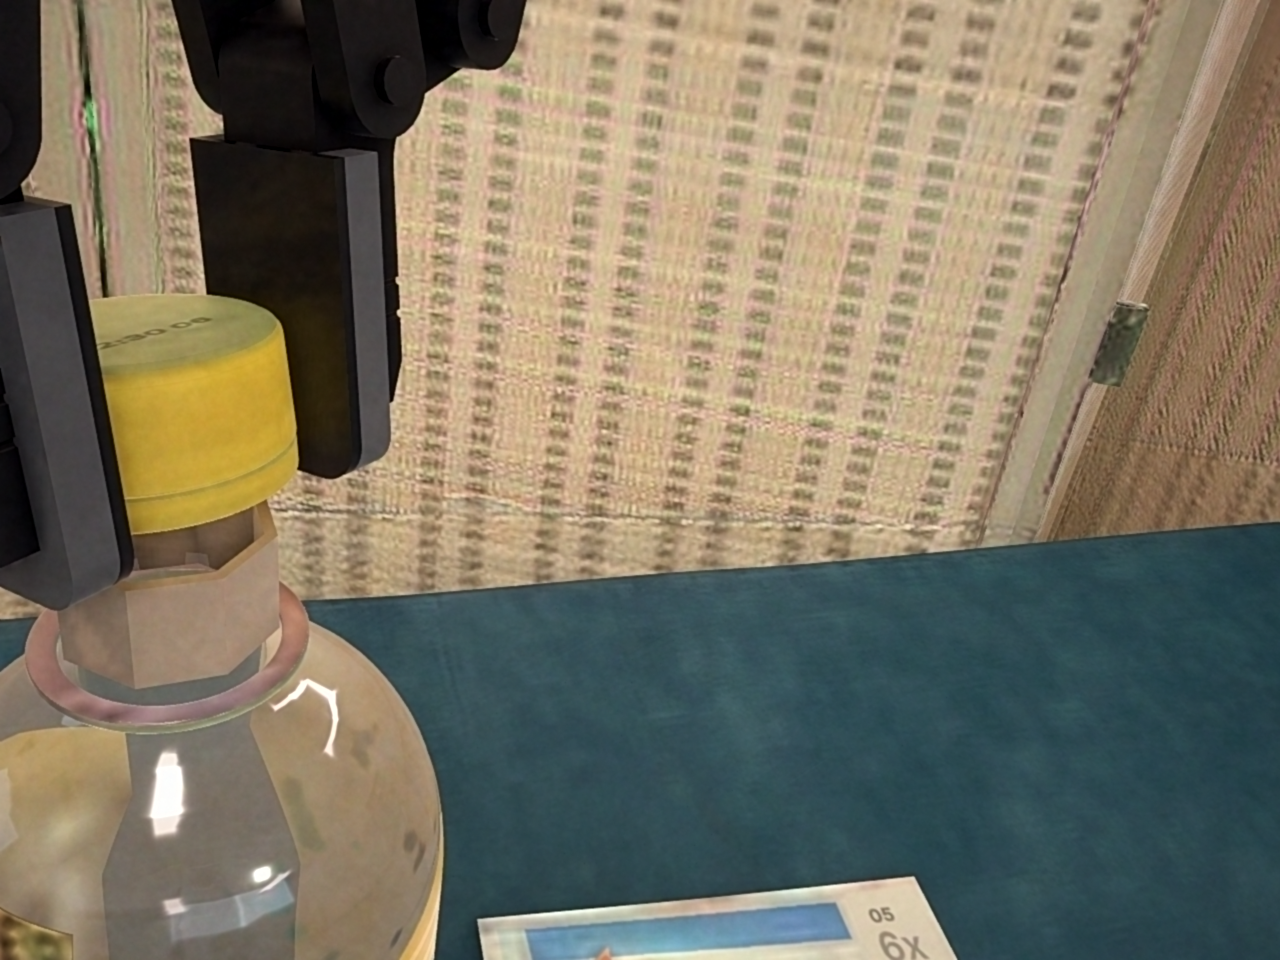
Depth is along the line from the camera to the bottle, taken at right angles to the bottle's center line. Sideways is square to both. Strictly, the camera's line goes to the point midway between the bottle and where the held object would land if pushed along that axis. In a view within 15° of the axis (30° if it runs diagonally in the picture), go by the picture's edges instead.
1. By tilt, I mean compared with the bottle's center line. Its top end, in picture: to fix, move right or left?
right

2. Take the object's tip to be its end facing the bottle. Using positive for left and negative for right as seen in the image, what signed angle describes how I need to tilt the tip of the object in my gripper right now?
4°

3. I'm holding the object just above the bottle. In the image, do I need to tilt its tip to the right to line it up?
No

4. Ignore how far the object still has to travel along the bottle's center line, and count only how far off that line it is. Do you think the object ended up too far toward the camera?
No

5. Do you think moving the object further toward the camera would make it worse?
No

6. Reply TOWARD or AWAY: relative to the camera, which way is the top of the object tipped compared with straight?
AWAY
